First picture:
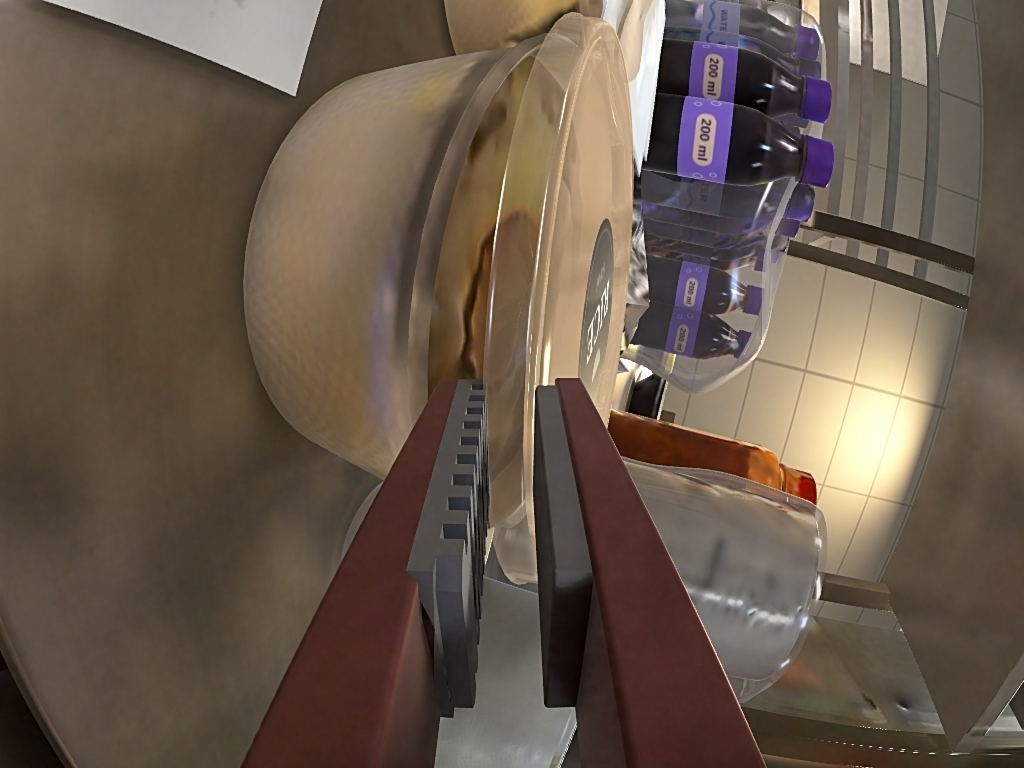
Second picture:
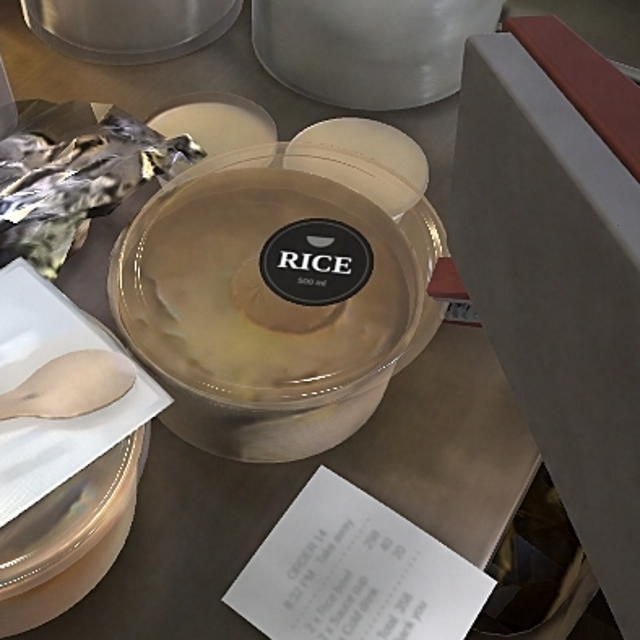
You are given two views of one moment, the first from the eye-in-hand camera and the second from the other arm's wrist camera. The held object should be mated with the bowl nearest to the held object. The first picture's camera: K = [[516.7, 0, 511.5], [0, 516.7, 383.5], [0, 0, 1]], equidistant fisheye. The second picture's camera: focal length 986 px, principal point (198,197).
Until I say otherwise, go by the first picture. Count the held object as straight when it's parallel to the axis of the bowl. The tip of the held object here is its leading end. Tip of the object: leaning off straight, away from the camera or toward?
Toward
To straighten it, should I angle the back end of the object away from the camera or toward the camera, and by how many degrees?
Toward the camera, 4 degrees
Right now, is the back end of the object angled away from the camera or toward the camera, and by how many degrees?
Away from the camera, 4 degrees
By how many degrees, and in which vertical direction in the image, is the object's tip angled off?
5° down
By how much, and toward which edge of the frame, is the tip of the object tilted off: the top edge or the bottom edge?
5° toward the bottom edge
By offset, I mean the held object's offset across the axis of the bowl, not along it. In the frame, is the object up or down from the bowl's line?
It's down from the line in the frame.
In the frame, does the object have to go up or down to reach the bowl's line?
It has to go up in the frame.
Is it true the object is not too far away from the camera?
Yes
